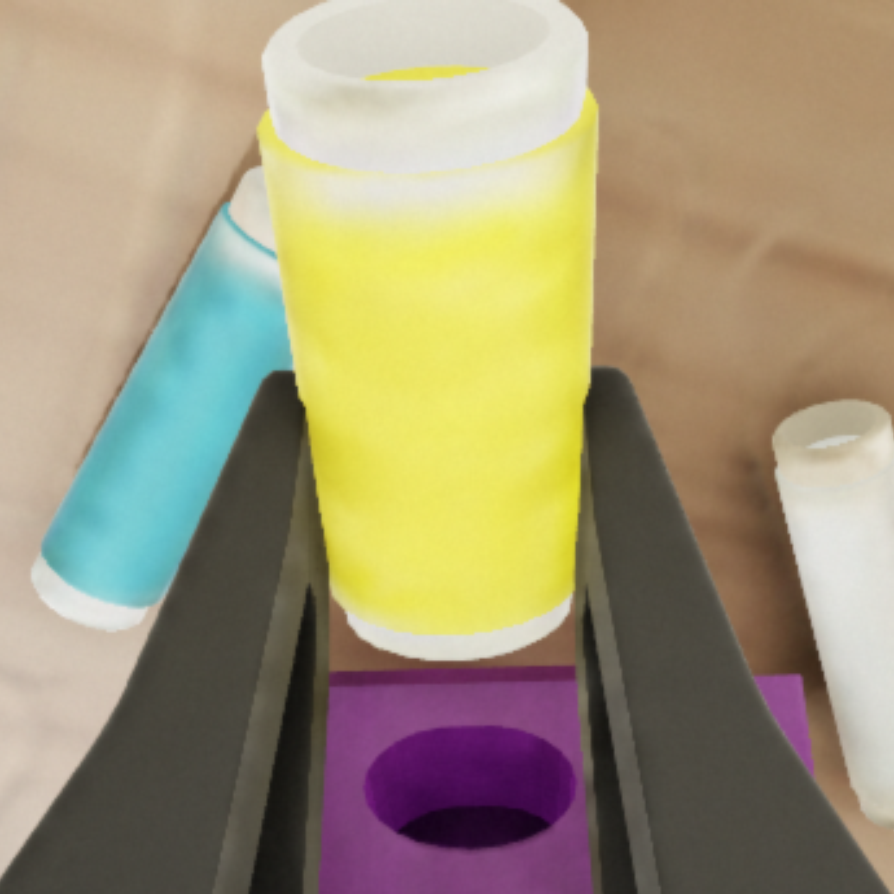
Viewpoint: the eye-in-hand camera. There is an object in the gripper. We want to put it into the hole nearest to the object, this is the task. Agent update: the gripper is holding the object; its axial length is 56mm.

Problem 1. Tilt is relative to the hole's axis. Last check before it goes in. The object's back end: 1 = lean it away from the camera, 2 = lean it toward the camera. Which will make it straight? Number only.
2

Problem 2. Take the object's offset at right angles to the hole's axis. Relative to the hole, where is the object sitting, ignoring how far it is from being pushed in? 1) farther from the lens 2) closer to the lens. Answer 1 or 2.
1

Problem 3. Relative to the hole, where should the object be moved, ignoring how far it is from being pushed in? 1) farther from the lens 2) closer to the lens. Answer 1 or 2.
2
